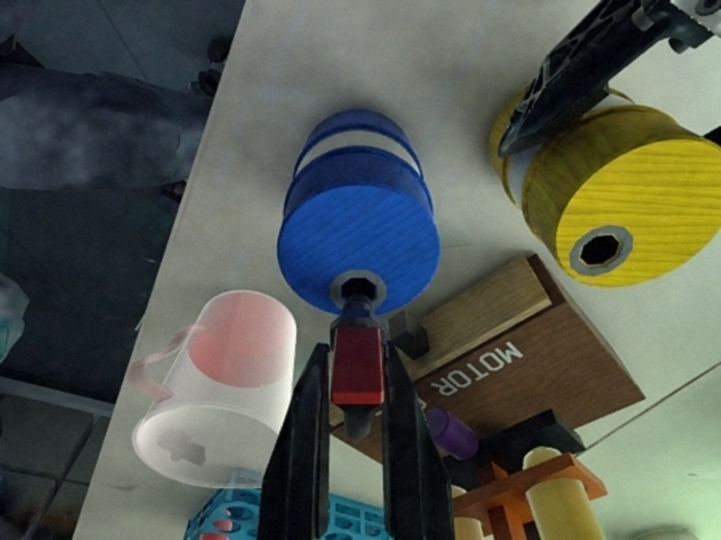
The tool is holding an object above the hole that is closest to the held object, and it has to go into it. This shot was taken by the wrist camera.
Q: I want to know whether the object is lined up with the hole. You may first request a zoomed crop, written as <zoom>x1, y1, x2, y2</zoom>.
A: <zoom>250, 240, 440, 430</zoom>
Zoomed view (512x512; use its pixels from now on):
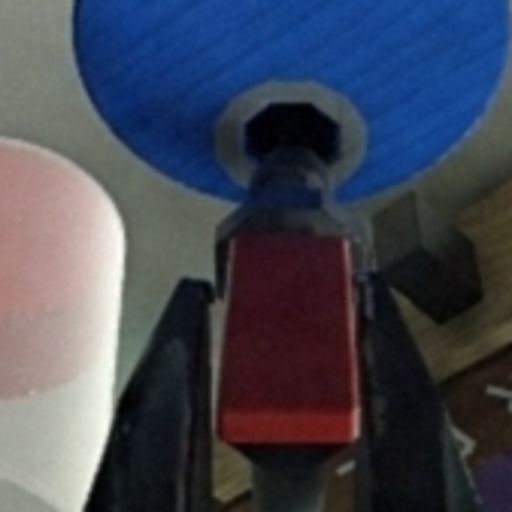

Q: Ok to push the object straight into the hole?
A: No. Swing the object's rear end 10 deg further from the camera, pivoting on its leading end. Move the object 4 mm nearer to the camera. Then slide it straight in.

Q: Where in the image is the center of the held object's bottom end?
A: (291, 173)

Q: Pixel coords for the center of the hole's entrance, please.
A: (290, 142)

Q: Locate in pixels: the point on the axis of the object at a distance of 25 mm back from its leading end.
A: (290, 278)

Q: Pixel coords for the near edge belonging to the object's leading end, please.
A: (291, 142)

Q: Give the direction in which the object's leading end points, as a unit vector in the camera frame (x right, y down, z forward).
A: [0.00, -0.45, 0.89]

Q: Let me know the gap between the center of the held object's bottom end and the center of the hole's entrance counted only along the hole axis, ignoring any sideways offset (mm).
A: 3 mm

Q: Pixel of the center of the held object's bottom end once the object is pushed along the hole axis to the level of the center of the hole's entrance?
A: (291, 161)

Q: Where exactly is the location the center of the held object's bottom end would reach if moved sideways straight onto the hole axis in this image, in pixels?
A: (290, 154)
